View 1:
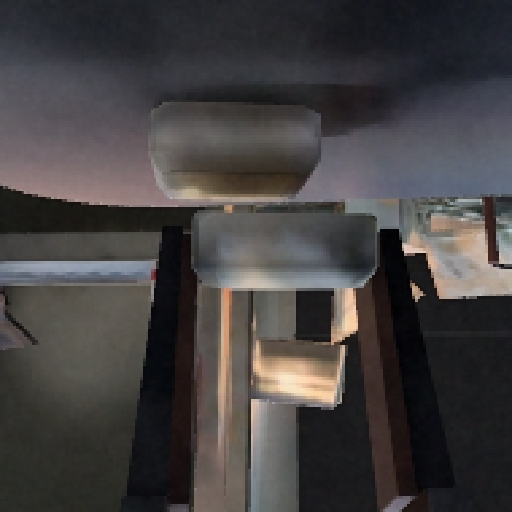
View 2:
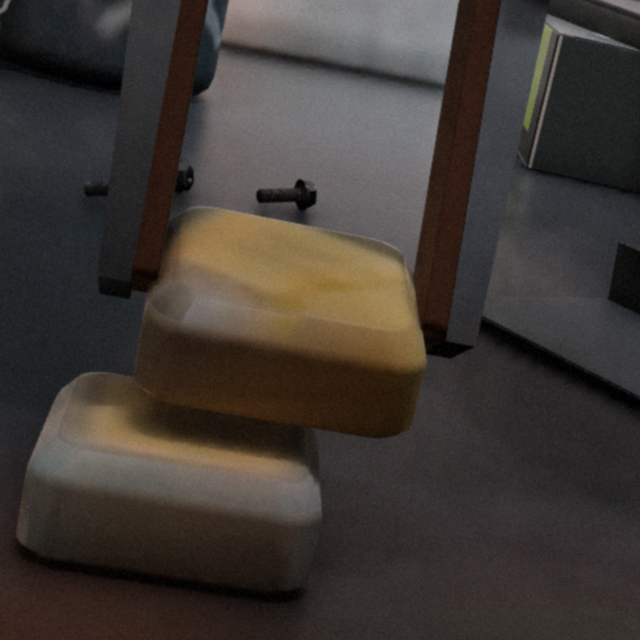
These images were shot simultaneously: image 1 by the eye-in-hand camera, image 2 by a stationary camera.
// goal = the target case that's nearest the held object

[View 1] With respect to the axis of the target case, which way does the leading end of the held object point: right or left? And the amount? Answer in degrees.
Right, 1°
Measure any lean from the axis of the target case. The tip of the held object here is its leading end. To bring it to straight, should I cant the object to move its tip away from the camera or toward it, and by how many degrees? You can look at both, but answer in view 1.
Tip away from the camera, 9°
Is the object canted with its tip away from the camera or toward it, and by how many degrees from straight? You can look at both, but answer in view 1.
Tip toward the camera, 9°
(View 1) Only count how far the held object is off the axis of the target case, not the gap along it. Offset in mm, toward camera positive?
9 mm
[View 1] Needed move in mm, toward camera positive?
-9 mm
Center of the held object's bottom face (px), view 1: (280, 213)
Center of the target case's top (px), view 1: (232, 188)
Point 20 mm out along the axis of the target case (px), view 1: (231, 285)
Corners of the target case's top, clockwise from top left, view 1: (156, 170), (314, 174), (293, 203), (164, 201)
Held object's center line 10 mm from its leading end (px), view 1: (279, 265)
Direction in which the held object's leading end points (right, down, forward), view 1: [0.01, -1.00, 0.09]
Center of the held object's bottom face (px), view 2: (274, 360)
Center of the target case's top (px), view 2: (189, 422)
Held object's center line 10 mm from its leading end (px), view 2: (289, 289)
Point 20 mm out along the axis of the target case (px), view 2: (219, 263)
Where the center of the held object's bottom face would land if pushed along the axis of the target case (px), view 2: (264, 411)
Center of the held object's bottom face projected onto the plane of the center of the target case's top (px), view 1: (280, 180)
